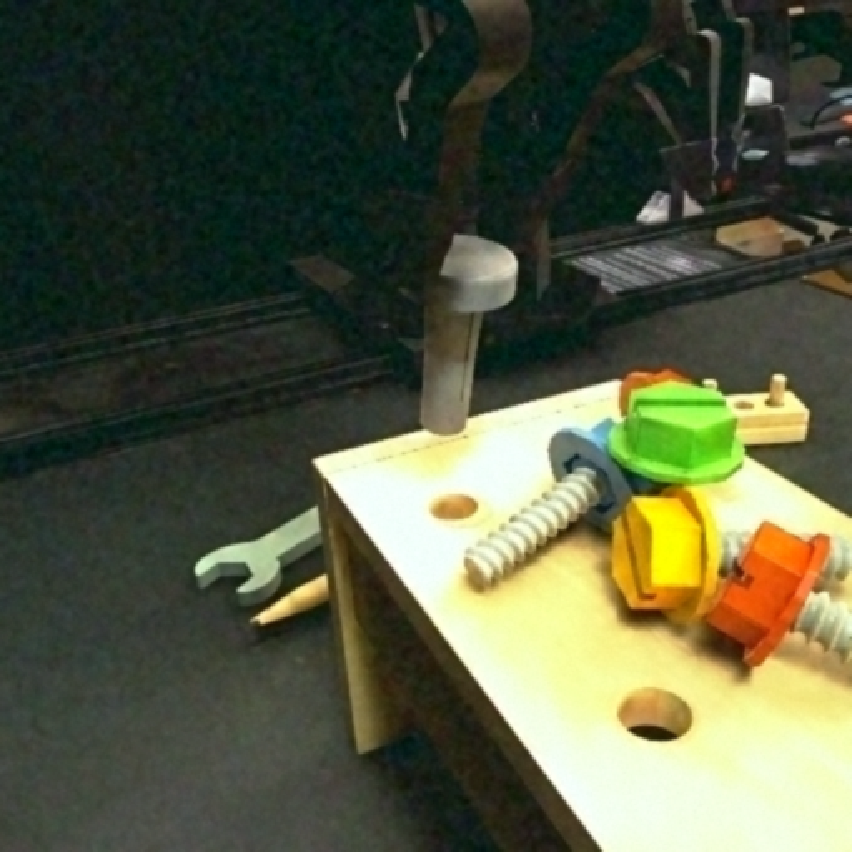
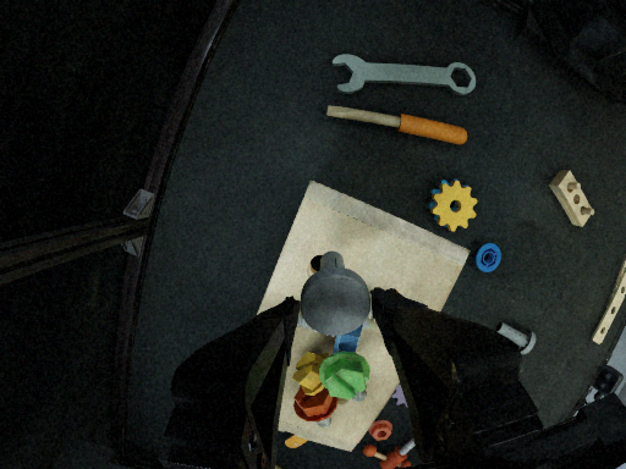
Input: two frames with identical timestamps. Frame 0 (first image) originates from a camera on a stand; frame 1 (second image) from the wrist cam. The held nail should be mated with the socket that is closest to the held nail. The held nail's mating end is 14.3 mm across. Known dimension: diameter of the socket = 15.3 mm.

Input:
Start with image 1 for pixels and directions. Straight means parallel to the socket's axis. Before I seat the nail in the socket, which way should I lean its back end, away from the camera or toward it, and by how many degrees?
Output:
Away from the camera, by 6 degrees.
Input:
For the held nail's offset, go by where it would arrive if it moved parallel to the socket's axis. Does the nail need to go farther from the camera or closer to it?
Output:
Closer to the camera, by 11.0 mm.
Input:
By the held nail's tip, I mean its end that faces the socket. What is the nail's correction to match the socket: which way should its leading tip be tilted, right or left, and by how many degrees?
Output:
Right, 7 degrees
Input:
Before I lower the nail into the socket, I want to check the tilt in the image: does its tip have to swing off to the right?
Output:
Yes
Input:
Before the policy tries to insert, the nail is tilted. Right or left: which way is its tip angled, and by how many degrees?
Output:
Left, 7 degrees
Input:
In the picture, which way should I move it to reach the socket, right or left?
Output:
right
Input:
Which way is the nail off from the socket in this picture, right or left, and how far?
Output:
Left, 1.6 mm
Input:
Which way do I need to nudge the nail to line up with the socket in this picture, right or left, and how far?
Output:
Right, 1.6 mm
